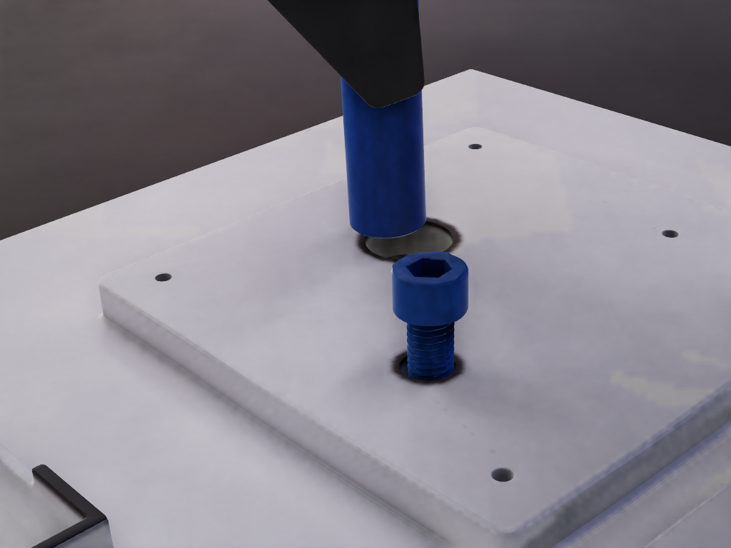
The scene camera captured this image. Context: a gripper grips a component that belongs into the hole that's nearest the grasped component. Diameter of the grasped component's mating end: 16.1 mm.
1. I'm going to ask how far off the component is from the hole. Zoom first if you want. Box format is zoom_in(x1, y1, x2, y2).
zoom_in(270, 80, 500, 310)
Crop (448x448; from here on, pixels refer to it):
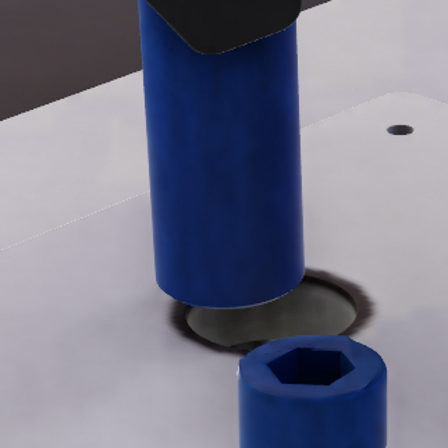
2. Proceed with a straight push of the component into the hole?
No. Shift the component 4.2 mm right and 1.1 mm closer to the camera. Then push it straight in.
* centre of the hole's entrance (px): (270, 309)
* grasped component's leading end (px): (230, 278)
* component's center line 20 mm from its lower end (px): (222, 102)
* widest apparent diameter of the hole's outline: 170 px
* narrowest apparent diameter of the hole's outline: 76 px
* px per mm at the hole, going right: 9.4
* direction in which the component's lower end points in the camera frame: [0.05, 0.88, 0.47]
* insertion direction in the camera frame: [0.05, 0.88, 0.47]
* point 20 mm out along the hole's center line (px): (265, 135)
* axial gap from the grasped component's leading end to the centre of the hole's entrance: 3.3 mm
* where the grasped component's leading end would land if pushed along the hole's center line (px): (231, 306)
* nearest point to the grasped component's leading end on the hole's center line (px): (270, 281)
